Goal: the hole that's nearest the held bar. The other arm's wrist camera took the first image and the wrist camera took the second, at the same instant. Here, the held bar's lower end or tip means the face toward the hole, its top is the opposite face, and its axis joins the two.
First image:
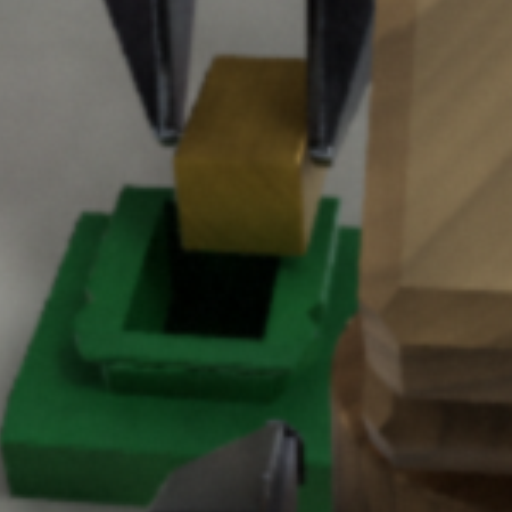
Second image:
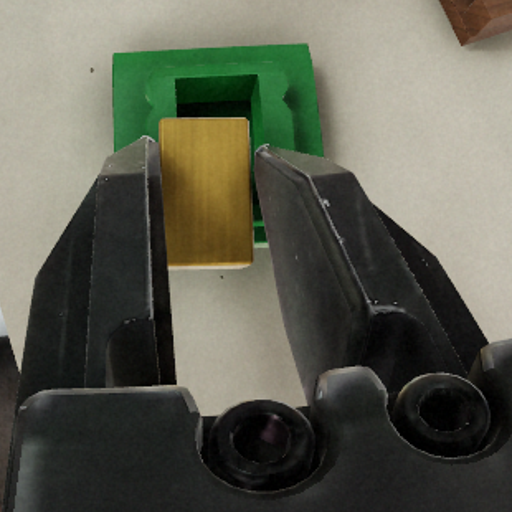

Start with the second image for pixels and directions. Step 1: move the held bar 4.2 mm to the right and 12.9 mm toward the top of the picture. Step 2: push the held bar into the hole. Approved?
No. Twist the held bar 2 degrees anticlockwise, as seen from its top. Then make that move, and guide it straight in.
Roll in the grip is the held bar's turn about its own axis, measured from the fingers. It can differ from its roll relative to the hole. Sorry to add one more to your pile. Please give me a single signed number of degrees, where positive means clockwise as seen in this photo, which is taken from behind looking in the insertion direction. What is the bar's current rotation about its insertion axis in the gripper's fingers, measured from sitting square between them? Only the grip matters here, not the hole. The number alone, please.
3
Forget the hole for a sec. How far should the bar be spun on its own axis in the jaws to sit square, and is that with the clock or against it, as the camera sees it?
3 degrees against the clock
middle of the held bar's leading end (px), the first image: [260, 198]
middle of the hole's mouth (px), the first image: [210, 266]
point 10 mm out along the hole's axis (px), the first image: [205, 201]
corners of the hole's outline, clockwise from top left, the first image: [162, 199], [292, 207], [264, 341], [119, 332]
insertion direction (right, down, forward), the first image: [0.02, 0.75, 0.67]
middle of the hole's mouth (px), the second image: [221, 139]
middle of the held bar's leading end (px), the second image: [201, 202]
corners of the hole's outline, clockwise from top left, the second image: [173, 78], [258, 73], [270, 205], [181, 210]
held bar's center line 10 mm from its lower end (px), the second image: [204, 193]
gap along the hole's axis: 1.9 mm
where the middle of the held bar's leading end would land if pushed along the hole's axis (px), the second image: [201, 203]
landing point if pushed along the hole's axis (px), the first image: [261, 210]
